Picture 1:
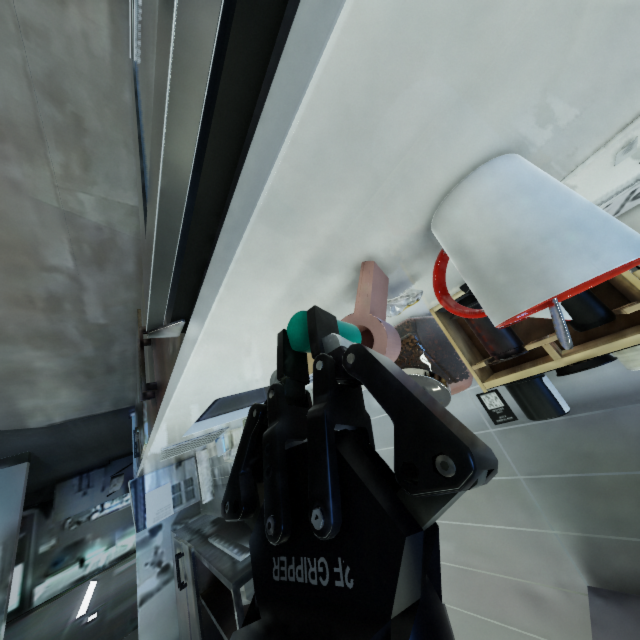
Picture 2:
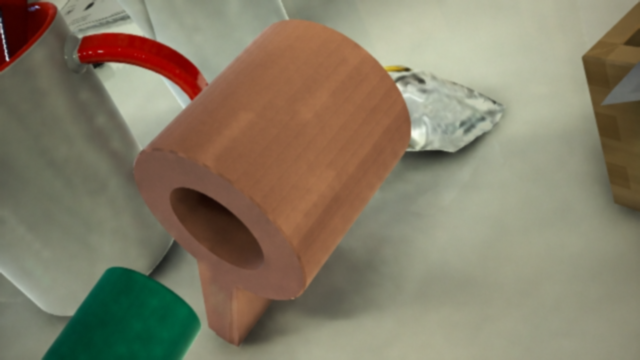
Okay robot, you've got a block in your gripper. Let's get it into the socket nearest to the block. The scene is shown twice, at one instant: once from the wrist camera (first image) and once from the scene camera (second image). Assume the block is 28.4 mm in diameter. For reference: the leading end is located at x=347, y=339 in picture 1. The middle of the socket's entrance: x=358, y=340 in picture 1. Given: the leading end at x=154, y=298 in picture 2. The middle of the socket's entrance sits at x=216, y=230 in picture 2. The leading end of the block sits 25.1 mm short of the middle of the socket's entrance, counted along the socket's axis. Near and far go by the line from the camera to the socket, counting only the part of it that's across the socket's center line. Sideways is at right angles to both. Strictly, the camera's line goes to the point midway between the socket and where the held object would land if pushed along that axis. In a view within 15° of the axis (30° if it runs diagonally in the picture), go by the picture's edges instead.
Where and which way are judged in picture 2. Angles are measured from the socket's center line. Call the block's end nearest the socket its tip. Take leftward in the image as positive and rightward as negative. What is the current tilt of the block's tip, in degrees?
7°

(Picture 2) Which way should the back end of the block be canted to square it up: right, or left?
It should be canted left.

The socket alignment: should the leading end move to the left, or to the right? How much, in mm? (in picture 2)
right, 0.5 mm
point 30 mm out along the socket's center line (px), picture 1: x=345, y=338
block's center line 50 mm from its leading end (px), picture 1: x=310, y=332
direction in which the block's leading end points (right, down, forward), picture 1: [0.62, 0.16, 0.76]
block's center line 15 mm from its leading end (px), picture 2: x=120, y=349
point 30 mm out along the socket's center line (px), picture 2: x=143, y=315
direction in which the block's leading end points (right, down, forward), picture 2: [0.43, -0.74, 0.52]
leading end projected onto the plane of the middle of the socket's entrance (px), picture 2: x=215, y=228
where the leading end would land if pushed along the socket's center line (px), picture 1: x=358, y=341
